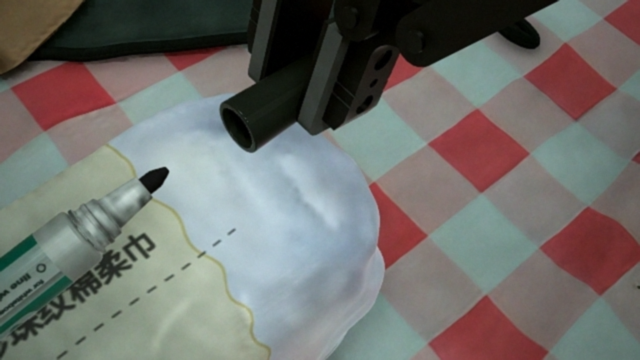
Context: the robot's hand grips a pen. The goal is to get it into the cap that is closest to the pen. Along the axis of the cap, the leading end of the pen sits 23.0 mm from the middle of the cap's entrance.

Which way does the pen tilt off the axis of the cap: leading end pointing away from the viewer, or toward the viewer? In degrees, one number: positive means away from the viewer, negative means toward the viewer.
-10

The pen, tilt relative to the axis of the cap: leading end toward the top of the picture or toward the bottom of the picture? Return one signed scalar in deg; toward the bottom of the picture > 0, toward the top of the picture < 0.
-5

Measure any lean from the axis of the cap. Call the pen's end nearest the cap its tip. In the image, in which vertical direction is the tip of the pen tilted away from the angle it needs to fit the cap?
Up

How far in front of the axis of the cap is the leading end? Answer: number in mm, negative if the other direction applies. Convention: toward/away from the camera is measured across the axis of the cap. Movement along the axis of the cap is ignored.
1.3

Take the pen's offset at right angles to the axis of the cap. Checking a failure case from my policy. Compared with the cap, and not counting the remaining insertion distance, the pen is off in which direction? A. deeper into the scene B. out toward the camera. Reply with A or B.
B
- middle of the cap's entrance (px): [237, 128]
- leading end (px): [167, 169]
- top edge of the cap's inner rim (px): [224, 108]
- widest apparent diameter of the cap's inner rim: 46 px
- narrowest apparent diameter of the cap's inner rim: 17 px
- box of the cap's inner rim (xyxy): [222, 108, 251, 147]
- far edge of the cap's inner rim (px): [230, 132]
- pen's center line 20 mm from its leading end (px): [104, 217]
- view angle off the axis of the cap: 69°
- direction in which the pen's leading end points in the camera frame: [0.74, -0.63, 0.24]
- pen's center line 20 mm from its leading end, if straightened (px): [101, 211]
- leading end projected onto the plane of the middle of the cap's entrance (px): [236, 124]
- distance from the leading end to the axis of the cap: 1.6 mm
